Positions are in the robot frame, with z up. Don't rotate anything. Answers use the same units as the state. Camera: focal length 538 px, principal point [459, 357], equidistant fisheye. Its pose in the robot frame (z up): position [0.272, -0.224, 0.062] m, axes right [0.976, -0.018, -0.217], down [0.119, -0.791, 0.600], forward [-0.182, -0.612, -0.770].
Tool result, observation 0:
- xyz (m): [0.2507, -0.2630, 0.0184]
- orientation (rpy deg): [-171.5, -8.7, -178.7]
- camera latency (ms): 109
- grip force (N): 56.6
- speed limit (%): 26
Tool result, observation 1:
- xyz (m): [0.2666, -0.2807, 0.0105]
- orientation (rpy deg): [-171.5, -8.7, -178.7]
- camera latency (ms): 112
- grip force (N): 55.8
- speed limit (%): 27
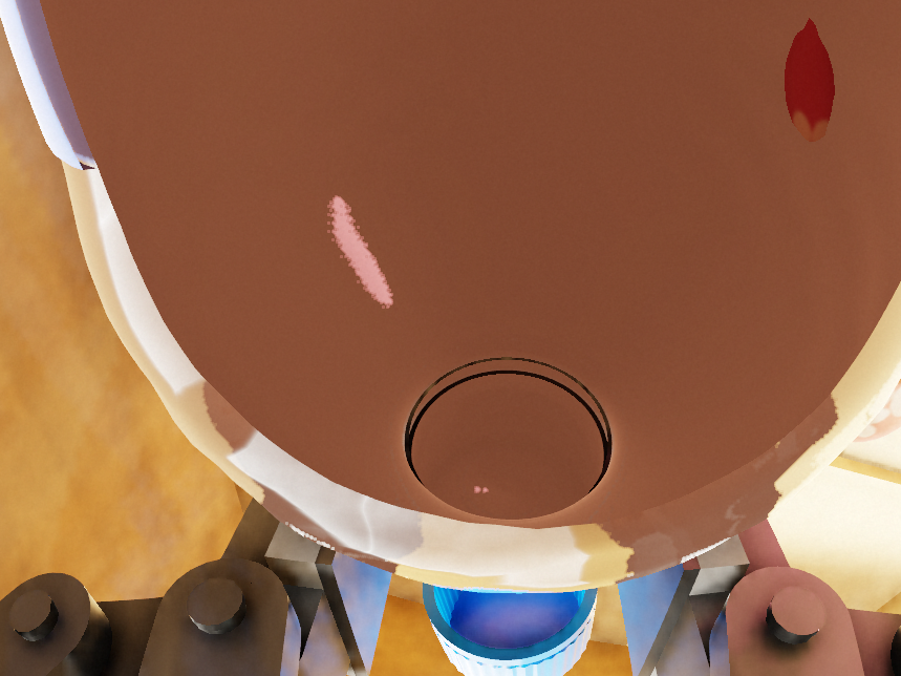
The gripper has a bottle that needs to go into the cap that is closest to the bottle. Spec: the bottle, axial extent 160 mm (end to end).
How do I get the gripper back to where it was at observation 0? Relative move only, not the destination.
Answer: [-0.0159, 0.0177, 0.0079]
